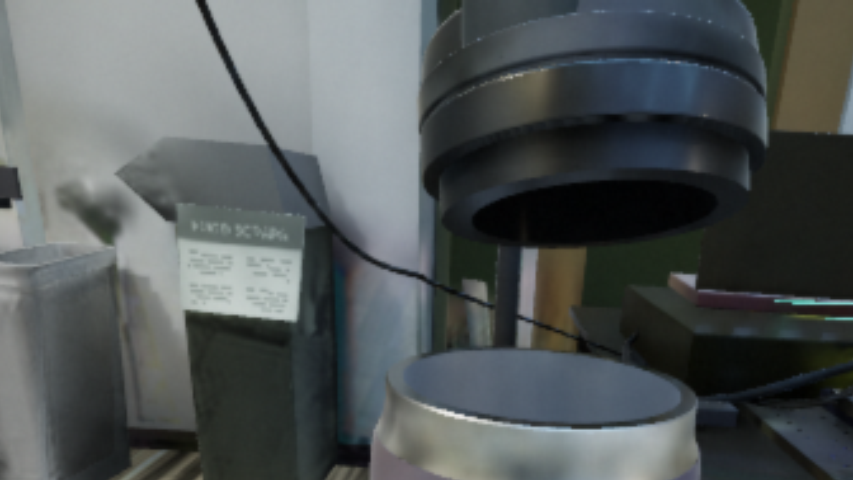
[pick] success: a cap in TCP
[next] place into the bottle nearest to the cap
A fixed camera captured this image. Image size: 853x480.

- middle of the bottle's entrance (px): (542,379)
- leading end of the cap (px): (592,217)
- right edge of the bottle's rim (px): (680,392)
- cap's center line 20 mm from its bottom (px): (588,126)
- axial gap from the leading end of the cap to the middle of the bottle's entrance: 39.9 mm
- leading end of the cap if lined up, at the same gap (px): (556,213)
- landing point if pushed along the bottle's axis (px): (575,384)
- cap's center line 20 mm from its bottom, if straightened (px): (602,121)
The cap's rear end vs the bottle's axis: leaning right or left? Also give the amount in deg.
8° left
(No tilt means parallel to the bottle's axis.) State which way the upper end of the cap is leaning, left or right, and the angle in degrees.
Left, 8 degrees
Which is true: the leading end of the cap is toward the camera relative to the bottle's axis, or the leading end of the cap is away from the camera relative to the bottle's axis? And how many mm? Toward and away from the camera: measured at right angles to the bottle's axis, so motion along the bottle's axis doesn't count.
Unclear from this view: somewhere between 8.0 mm toward and 4.0 mm away. A closer look or another angle would help.
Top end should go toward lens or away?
toward
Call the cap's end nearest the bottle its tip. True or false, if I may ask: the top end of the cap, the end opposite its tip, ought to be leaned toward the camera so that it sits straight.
True
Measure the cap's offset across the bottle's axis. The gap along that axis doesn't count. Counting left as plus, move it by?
8.5 mm
